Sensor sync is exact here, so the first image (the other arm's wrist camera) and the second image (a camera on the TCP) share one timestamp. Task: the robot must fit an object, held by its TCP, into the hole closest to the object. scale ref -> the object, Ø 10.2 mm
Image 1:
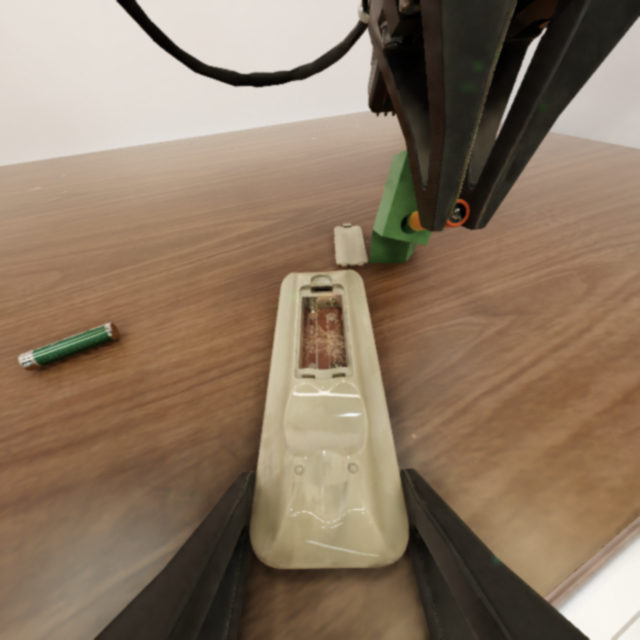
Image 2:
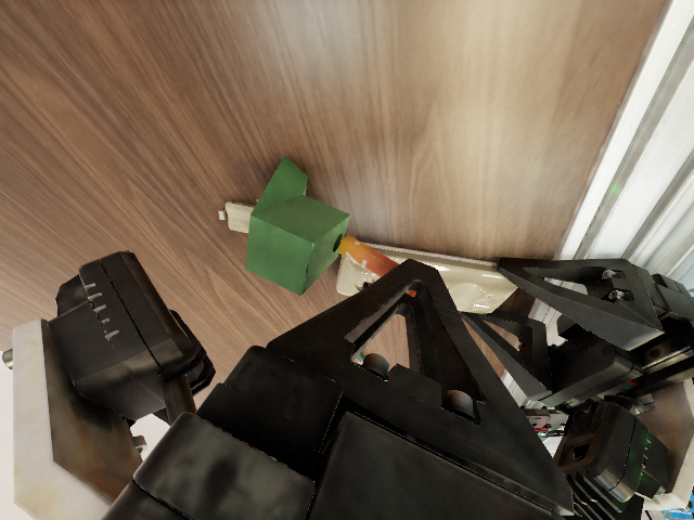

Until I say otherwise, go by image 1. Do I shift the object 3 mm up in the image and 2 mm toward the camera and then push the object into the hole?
Not yet. That move goes the wrong way. Swing the object's rear end 9° down in the image and 3° away from the camera, pivoting on its leading end. Shift the object 3 mm down in the image and 2 mm toward the camera. Then push it straight in.
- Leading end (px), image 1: (417, 220)
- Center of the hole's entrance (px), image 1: (410, 224)
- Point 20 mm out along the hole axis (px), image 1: (422, 229)
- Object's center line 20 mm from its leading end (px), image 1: (432, 217)
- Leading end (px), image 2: (343, 243)
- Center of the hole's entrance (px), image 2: (337, 242)
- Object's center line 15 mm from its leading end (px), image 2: (368, 258)
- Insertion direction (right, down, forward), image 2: [-0.90, -0.41, 0.17]
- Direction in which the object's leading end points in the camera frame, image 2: [-0.82, -0.49, 0.29]
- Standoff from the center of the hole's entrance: 4 mm
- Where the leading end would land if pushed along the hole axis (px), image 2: (336, 240)
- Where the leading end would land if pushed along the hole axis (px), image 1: (415, 220)
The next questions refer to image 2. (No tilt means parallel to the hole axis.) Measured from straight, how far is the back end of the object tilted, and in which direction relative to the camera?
7°, toward the camera
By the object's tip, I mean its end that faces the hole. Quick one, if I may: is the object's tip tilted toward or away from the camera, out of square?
Away
